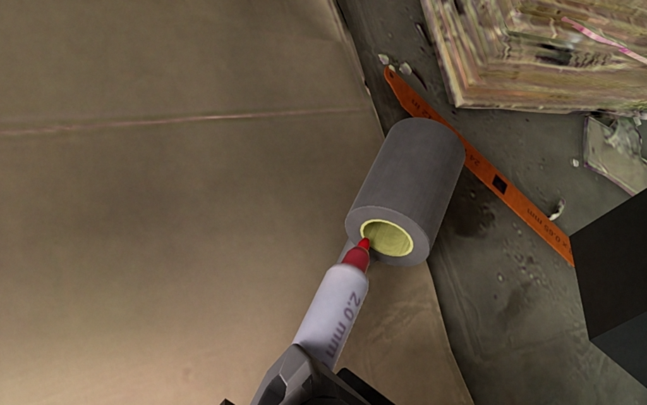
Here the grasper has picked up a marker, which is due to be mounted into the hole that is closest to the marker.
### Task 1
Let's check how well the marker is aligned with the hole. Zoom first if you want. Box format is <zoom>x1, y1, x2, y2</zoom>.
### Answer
<zoom>280, 180, 480, 380</zoom>
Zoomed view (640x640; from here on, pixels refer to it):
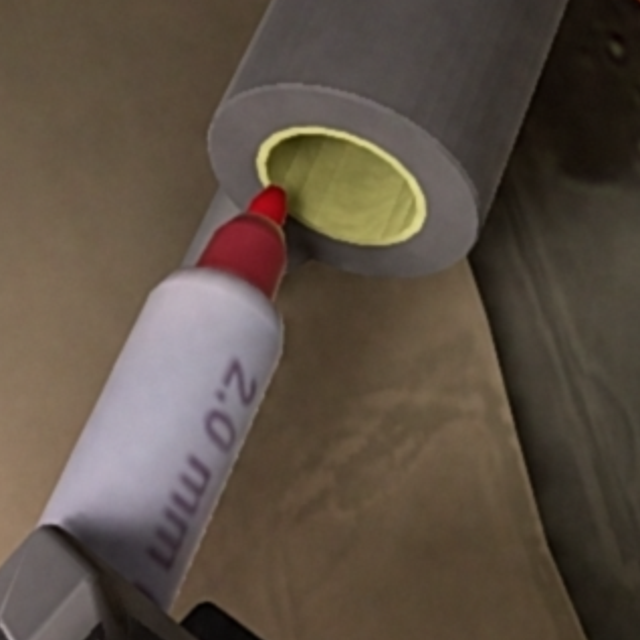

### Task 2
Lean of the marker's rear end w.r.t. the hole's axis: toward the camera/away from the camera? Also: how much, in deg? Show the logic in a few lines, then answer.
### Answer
If it were straight, the marker would be seen about 56° from end-on
It's seen about 57° from end-on
Its rear end leans 57 - 56 = 1° away from the camera, so its leading end points toward the camera
=> 1° away

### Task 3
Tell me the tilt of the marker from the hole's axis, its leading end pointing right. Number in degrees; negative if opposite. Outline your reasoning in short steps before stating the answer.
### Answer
Leading end at (277, 188)
30 mm back along its center line: (180, 401)
If it were straight, that would be at (181, 398)
The difference has a component of 0.1 px right
At about 9.31 px/mm, that's 0.1 / 9.31 = 0.0 mm
Its rear end leans asin(0.0 / 30) = 0° that way
=> 0

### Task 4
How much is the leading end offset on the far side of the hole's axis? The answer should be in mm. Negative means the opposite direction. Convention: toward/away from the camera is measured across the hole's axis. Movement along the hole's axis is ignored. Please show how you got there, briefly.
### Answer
Leading end at (277, 188), hole at (340, 187)
Gap along the axis ≈ 1.6 mm
Pushed straight in, it lands at (282, 178)
Its miss has a component of 15.7 px away from the camera
Scale that way ≈ 4.92 px/mm
Offset = 15.7 / 4.92 = 3.2 mm
=> 3.2

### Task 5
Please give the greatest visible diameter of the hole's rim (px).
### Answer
160

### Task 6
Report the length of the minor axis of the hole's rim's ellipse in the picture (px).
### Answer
91

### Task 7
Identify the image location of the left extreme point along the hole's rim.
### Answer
(266, 154)

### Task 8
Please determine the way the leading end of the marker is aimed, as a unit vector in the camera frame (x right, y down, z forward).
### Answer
[0.39, -0.73, 0.56]
